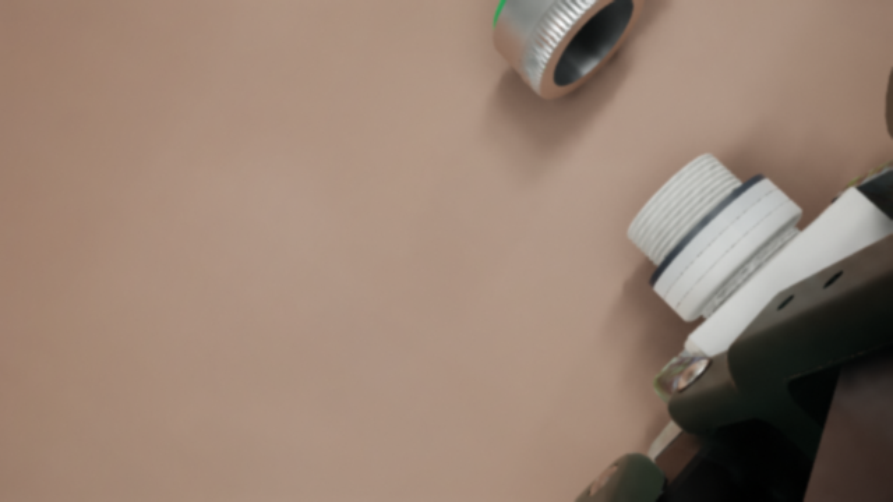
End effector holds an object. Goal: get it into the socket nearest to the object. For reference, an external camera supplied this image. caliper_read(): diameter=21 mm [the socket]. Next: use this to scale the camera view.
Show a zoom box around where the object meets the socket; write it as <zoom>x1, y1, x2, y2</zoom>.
<zoom>380, 0, 860, 480</zoom>
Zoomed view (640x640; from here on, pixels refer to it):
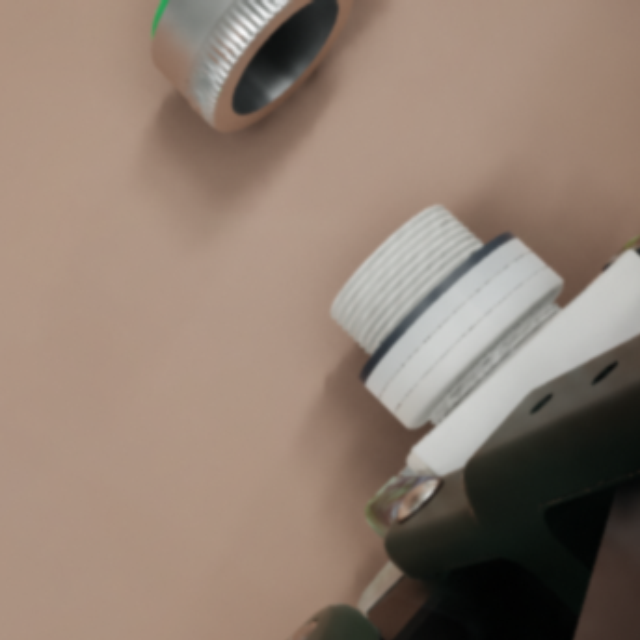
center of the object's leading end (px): (385, 261)
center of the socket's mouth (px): (285, 57)
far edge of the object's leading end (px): (396, 268)
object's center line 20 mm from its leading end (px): (495, 365)
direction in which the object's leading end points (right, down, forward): [-0.65, -0.70, 0.29]
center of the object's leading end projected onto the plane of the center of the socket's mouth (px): (220, 107)

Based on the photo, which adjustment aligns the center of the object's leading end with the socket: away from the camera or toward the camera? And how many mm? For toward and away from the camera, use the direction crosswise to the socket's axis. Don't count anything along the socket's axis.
away, 6 mm

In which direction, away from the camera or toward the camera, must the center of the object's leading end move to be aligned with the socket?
away

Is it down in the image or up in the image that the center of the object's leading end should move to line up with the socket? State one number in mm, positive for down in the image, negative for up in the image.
-11

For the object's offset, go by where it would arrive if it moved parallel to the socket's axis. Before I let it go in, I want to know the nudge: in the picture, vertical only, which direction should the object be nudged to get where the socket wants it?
Up
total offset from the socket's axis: 13 mm
